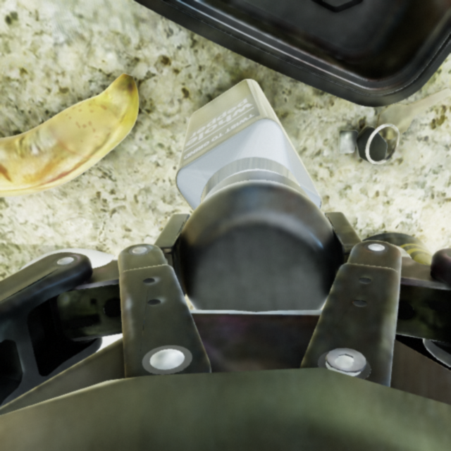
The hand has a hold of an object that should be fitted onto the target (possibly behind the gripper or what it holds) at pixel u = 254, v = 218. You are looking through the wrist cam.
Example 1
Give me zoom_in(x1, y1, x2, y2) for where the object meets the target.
zoom_in(180, 120, 390, 330)
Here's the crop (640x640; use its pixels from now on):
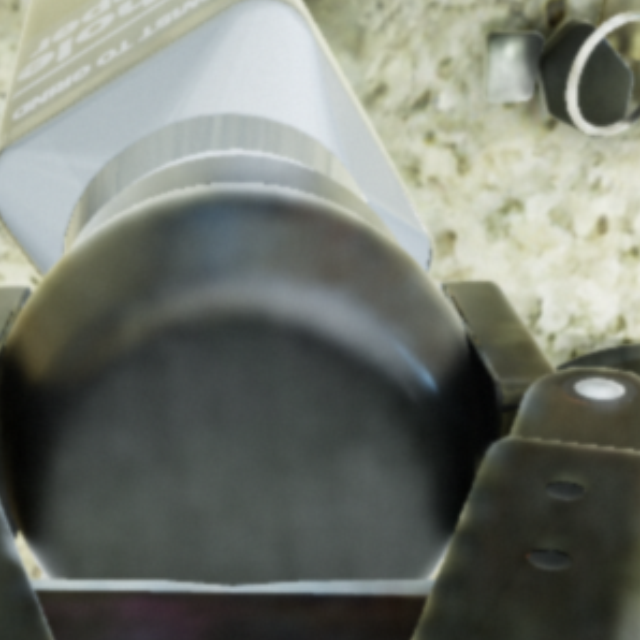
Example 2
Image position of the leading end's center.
[234, 332]
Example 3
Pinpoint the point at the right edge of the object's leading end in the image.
[420, 304]
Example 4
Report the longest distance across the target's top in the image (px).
320
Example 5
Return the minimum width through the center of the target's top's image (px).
283
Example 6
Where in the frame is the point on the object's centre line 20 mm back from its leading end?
[235, 400]
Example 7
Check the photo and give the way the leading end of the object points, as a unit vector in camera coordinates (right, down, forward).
[0.06, -0.38, 0.92]
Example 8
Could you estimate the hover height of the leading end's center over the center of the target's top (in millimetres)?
6
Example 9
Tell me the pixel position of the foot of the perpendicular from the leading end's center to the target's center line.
[230, 320]
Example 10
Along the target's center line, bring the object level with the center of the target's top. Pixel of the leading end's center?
[230, 312]
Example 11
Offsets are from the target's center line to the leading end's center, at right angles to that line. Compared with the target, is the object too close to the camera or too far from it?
Too far
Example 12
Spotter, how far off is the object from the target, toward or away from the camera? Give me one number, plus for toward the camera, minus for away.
-2 mm
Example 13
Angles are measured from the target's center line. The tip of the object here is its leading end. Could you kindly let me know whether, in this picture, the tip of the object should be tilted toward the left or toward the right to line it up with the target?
The tip should be tilted toward the left.
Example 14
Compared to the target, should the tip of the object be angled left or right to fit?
Left.
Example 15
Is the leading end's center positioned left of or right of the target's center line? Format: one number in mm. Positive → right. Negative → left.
0
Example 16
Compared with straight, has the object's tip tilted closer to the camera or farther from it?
Farther from the camera.
